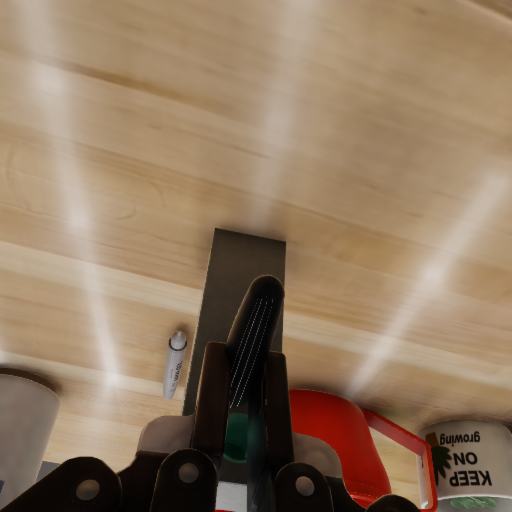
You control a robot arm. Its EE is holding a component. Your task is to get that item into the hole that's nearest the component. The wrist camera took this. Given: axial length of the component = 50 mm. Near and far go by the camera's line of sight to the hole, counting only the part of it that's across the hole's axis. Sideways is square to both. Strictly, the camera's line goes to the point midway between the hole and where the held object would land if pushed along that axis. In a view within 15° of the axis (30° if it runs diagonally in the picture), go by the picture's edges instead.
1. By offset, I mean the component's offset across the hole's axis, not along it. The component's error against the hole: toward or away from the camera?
Away

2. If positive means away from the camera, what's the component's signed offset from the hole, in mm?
+3.2 mm

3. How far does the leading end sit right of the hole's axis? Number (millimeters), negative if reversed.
-8.6

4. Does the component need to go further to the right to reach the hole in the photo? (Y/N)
Y

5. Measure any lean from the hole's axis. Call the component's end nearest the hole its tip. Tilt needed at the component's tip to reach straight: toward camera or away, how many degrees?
Away, 7.0°

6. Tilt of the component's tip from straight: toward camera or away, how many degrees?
Toward, 7.0°

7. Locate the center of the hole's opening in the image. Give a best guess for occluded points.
(240, 436)

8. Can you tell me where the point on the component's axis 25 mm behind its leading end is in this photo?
(249, 343)

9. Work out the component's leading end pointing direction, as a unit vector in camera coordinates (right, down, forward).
[-0.21, 0.72, 0.67]

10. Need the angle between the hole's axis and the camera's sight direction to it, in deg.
20.5

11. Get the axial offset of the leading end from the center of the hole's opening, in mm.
21.4

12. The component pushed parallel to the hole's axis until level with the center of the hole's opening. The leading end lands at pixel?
(222, 415)

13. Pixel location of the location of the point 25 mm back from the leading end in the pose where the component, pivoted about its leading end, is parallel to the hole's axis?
(248, 354)

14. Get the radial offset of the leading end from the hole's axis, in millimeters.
9.2
